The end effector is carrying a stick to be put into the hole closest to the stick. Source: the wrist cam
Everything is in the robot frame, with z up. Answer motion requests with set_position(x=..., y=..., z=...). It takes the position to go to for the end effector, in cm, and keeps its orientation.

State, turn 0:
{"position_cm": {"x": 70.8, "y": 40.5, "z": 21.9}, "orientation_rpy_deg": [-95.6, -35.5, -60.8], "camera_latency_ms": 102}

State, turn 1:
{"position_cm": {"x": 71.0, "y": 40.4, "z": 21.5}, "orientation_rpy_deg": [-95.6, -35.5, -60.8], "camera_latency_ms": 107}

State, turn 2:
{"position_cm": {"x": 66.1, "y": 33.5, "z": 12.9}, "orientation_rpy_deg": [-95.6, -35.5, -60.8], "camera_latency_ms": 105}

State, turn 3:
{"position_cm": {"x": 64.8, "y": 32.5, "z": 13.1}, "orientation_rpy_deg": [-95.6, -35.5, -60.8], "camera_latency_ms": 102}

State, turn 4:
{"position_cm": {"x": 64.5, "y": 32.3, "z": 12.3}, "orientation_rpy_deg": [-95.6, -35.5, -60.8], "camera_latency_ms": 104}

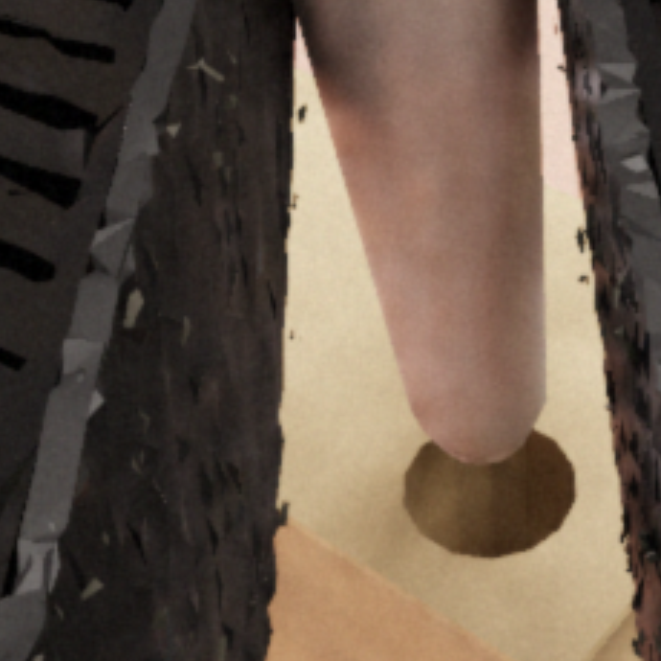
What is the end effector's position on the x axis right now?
64.5 cm
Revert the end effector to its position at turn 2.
set_position(x=66.1, y=33.5, z=12.9)
